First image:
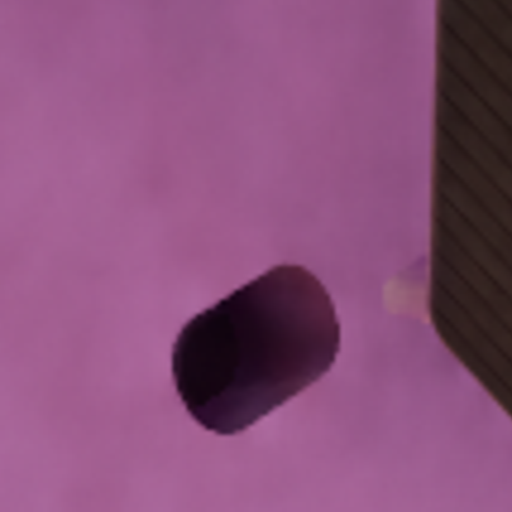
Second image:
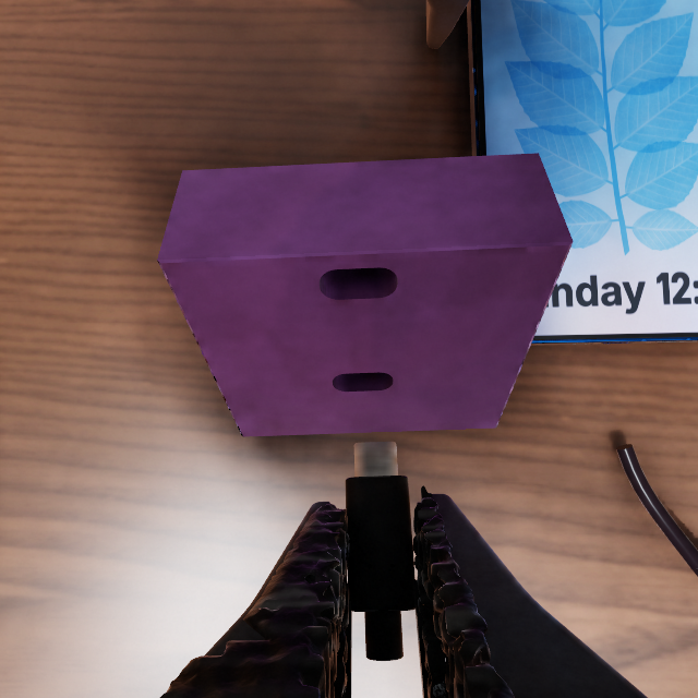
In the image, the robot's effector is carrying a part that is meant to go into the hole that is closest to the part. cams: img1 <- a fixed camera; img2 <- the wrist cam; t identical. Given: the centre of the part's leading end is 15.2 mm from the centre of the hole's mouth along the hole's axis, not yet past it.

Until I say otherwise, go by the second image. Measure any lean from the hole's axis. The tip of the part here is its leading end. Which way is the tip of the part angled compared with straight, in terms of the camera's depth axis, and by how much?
Toward the camera, 15°
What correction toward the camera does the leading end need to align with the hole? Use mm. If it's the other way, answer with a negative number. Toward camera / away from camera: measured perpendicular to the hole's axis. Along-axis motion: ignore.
-1.9
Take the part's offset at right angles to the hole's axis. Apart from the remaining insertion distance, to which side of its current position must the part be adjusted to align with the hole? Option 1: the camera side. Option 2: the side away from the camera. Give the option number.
2
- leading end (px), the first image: (431, 270)
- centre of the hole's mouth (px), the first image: (258, 348)
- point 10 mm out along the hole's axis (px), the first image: (362, 328)
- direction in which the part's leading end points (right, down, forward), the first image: [-0.66, -0.17, 0.73]
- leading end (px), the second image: (375, 442)
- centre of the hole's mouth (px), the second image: (362, 382)
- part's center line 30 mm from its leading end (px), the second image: (382, 614)
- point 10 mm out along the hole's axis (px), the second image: (364, 423)
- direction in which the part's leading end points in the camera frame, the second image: [-0.03, -0.93, 0.36]
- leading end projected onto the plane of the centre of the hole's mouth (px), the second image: (371, 377)
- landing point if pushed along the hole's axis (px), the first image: (267, 305)
